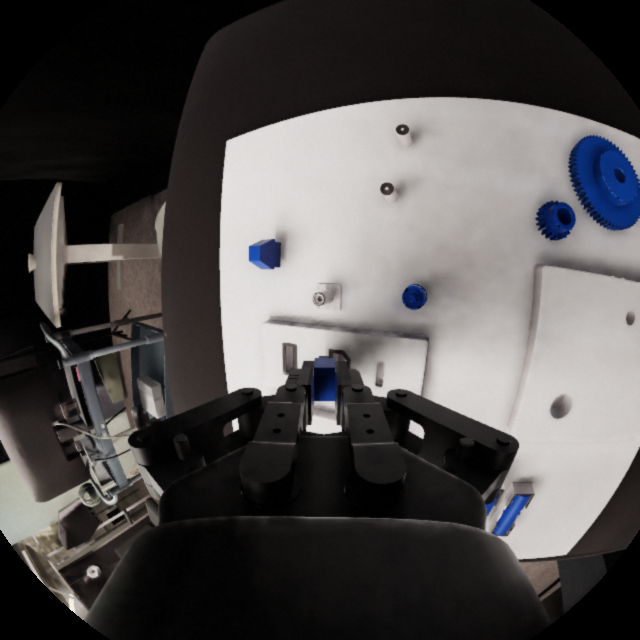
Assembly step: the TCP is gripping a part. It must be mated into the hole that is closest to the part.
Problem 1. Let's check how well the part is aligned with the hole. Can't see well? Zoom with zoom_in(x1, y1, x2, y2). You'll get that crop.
zoom_in(270, 320, 370, 420)
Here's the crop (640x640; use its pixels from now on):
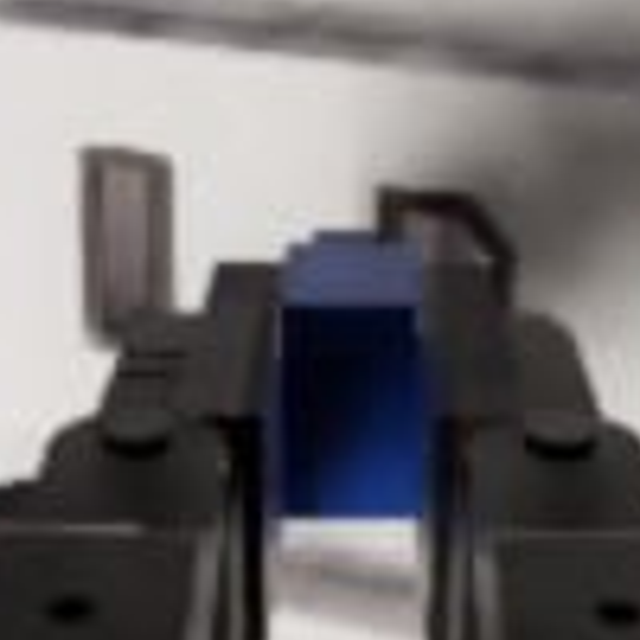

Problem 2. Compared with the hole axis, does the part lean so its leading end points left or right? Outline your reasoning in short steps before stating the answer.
Leading end at [351, 307]
20 mm back along its center line: [349, 386]
If it were straight, that would be at [263, 377]
The difference has a component of 80.4 px right
At about 10.22 px/mm, that's 80.4 / 10.22 = 7.9 mm
Its rear end leans asin(7.9 / 20) = 23° that way, so its leading end points left
Answer: Left

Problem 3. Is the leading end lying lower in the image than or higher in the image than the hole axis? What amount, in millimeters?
Higher, 0.3 mm

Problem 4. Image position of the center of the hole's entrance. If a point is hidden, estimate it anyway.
[441, 304]

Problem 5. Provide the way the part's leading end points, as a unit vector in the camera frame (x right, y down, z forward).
[0.03, -0.18, 0.98]

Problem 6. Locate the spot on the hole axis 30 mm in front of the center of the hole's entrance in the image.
[318, 415]

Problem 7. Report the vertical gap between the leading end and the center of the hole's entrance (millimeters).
5.2 mm

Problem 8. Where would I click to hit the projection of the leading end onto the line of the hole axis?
[422, 321]

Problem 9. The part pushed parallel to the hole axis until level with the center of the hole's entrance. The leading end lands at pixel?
[371, 291]
